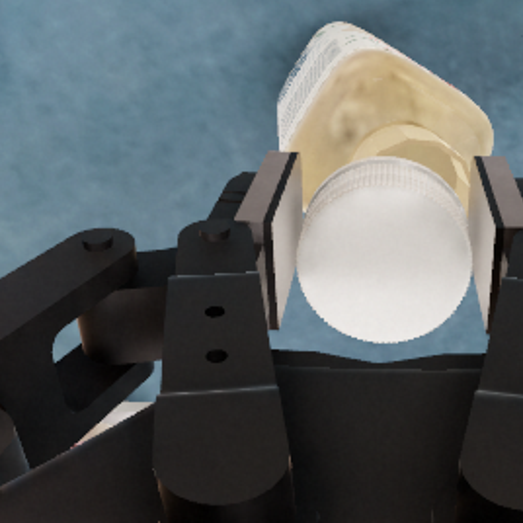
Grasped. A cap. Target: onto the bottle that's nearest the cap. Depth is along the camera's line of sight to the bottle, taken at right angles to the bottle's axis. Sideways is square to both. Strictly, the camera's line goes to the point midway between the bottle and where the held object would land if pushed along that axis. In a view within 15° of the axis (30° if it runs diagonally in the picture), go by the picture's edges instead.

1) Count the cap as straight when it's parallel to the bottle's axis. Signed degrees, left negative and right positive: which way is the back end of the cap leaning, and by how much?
-8°

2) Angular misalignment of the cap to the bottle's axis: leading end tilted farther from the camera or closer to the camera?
Farther

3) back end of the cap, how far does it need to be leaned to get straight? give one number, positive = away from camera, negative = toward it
+4°

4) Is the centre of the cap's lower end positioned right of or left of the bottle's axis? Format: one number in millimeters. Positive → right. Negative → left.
-11.1

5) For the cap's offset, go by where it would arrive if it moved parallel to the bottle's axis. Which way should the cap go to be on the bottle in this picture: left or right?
right
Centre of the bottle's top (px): [416, 198]
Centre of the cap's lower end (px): [385, 236]
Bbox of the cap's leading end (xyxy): [302, 155, 468, 310]
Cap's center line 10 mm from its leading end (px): [384, 252]
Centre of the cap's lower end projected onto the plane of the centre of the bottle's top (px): [370, 204]
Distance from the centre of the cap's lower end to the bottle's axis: 12.0 mm
